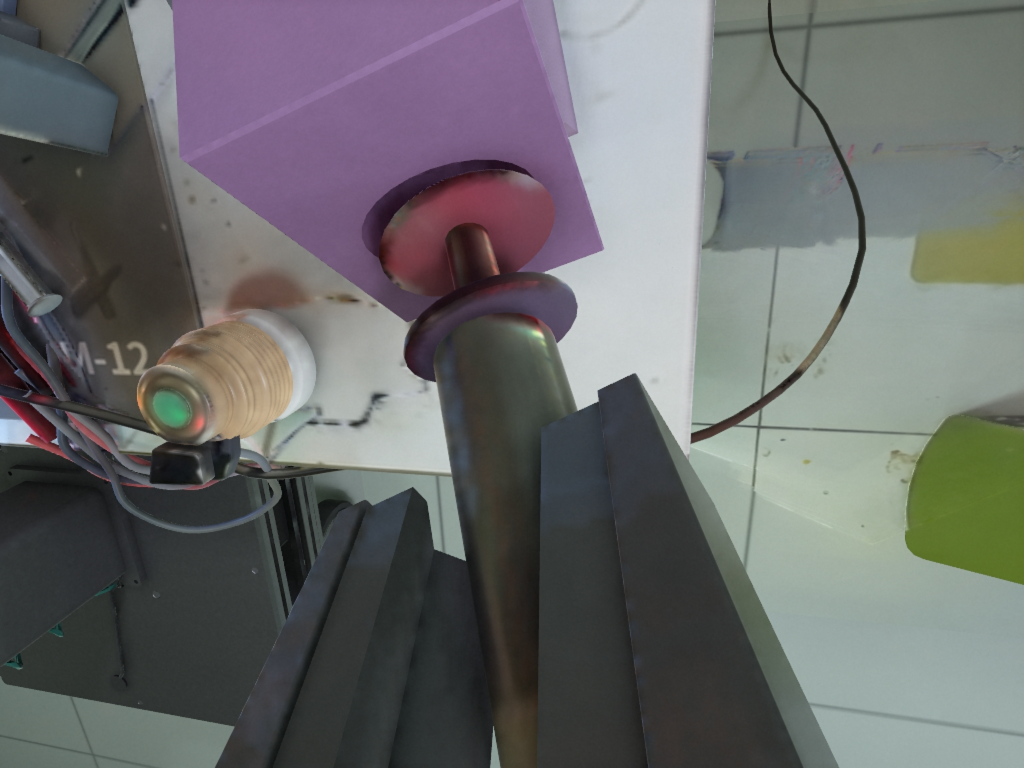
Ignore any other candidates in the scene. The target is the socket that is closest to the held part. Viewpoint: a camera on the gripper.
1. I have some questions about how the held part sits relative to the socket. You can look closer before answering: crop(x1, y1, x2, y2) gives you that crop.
crop(170, 90, 720, 640)
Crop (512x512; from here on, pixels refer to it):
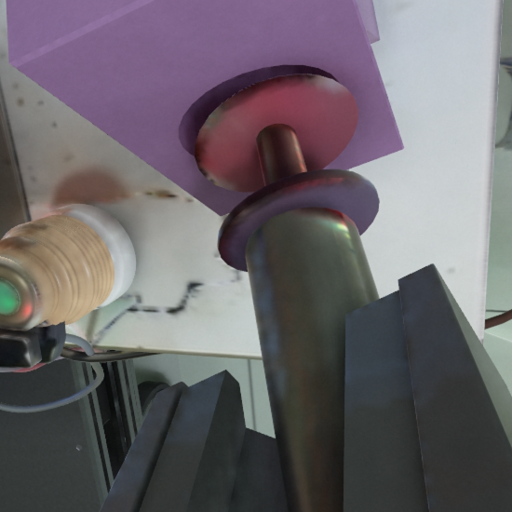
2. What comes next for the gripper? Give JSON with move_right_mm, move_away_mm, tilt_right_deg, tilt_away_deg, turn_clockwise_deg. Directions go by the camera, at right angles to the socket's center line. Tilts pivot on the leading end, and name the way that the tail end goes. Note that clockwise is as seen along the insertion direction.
{"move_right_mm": -2.2, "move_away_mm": 0.2, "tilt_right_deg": 0, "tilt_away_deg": 14, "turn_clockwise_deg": 0}
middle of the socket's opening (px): [260, 119]
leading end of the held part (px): [274, 131]
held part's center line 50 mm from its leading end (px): [329, 359]
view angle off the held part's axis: 42 degrees
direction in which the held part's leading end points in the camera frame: [-0.21, -0.82, 0.53]
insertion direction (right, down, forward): [-0.22, -0.92, 0.32]
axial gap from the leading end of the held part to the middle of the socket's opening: 0.004 m
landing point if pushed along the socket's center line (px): [271, 116]
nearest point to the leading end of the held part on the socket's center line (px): [264, 134]
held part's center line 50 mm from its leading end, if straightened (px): [333, 379]
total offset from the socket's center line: 0.002 m
